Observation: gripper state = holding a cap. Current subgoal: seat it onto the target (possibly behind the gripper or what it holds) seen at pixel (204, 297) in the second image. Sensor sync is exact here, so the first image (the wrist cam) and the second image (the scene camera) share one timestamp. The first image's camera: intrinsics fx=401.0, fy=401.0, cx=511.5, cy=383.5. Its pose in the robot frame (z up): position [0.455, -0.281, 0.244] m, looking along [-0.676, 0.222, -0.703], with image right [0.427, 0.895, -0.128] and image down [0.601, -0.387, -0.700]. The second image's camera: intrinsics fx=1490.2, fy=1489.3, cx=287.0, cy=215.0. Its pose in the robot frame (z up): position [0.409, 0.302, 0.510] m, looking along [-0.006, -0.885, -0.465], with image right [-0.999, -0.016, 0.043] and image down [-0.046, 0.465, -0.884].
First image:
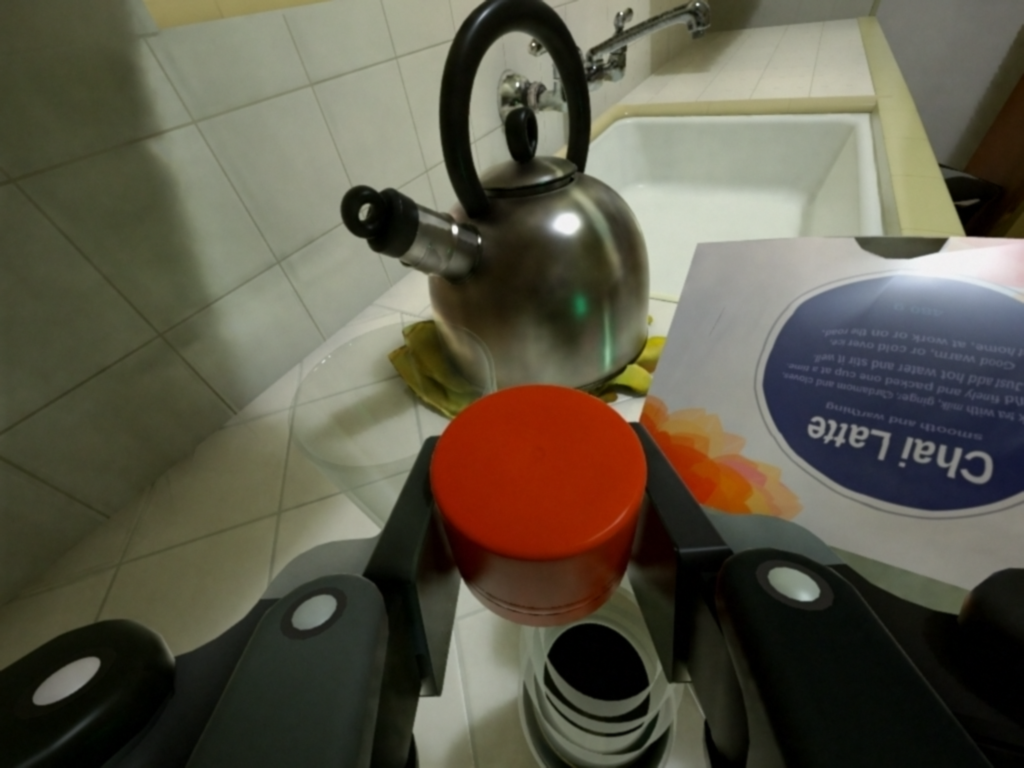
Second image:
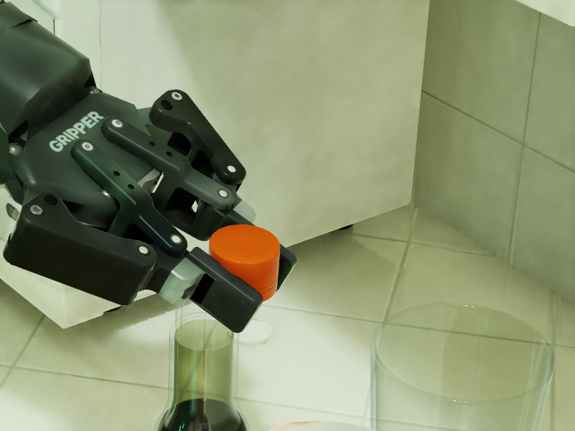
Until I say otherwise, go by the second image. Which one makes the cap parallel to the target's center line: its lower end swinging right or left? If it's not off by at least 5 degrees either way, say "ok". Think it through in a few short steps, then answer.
Lower end at [241, 284]
20 mm back along its center line: [244, 247]
If it were straight, that would be at [242, 245]
The difference has a component of 1.6 px right
At about 2.28 px/mm, that's 1.6 / 2.28 = 0.7 mm
Its top leans asin(0.7 / 20) = 2° that way, so its lower end points left
Answer: ok
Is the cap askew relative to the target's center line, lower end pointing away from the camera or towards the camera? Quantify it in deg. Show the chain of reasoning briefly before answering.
If it were straight, the cap would be seen about 60° from end-on
It's seen about 55° from end-on
Its top leans 60 - 55 = 5° towards the camera, so its lower end points away from the camera
Answer: away, 5 degrees
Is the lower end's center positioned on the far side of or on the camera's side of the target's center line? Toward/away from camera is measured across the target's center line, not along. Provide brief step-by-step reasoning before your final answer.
The second image: lower end at [241, 284], target at [204, 297]
The first image: lower end at [540, 531], target at [601, 621]
Let g be the gap along the axis, d the offset away from the second image's camera, and s the offset to the right in the second image
s ≈ 16.1 mm
In the second image it looks 5.9 mm out along the axis: 0.86 g + 0.51 d - 0.01 s = 5.9
In the first image it looks 11.8 mm out along the axis: 0.25 g - 0.66 d + 0.71 s = 11.8
Solving: g = 6.0 mm, d = 1.7 mm
Answer: far side
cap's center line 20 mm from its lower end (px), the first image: [536, 463]
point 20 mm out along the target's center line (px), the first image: [605, 578]
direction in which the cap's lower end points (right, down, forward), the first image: [0.08, 0.75, 0.66]
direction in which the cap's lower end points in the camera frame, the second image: [-0.08, 0.84, 0.53]
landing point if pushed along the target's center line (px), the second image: [241, 296]
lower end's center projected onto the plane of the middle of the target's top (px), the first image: [542, 544]
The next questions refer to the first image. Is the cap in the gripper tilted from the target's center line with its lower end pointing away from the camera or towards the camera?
towards
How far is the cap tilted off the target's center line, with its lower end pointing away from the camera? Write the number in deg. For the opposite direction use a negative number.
-4
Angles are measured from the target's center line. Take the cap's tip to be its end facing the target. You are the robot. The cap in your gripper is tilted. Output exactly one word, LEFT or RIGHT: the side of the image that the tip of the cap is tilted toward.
LEFT
